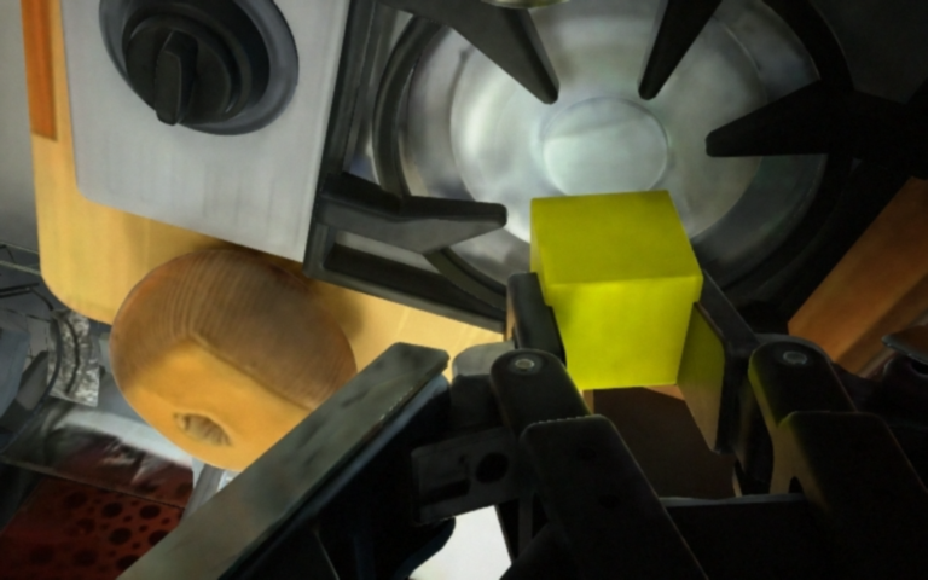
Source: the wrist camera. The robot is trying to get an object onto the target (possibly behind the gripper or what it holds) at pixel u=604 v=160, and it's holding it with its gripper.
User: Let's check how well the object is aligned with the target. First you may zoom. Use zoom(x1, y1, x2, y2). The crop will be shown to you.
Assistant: zoom(430, 20, 830, 420)
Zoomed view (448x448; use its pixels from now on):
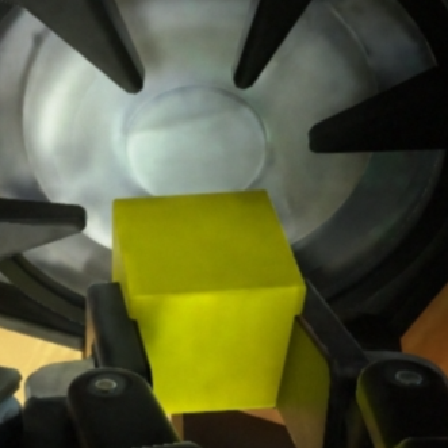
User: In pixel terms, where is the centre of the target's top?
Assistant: (194, 156)
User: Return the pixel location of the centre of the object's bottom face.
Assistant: (185, 253)
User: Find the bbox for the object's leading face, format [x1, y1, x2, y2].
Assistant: [111, 187, 267, 313]
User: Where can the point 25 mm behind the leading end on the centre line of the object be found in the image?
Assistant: (207, 340)
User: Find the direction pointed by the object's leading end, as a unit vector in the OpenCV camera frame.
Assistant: [-0.04, -0.66, 0.75]
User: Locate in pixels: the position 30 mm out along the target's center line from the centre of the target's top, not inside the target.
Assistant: (194, 243)
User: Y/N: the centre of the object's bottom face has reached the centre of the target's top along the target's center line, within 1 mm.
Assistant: No
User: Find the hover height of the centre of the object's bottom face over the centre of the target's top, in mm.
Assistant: 30.6 mm
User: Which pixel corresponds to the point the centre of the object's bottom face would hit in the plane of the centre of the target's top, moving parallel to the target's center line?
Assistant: (187, 164)
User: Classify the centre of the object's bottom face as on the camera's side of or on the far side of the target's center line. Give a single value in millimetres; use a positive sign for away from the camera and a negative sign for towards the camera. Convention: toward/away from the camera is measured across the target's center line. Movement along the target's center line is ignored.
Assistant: 2.1
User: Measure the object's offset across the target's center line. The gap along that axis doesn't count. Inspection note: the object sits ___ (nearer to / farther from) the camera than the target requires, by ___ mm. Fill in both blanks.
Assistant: Farther from, 2.1 mm
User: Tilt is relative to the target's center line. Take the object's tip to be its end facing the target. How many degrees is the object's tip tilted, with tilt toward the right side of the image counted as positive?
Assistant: -10°
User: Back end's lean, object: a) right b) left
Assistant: a
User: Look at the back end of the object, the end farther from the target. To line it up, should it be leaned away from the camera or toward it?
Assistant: Away
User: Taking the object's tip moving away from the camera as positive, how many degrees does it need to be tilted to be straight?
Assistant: -2°
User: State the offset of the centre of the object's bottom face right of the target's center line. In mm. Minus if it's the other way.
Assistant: -1.7
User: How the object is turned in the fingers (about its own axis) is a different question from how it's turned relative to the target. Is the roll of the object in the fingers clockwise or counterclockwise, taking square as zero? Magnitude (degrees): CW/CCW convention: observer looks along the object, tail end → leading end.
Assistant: Counterclockwise, 2°
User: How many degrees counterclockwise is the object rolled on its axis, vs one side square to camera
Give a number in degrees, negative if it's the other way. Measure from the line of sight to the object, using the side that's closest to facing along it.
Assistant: -14
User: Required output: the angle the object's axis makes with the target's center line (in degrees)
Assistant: 10°
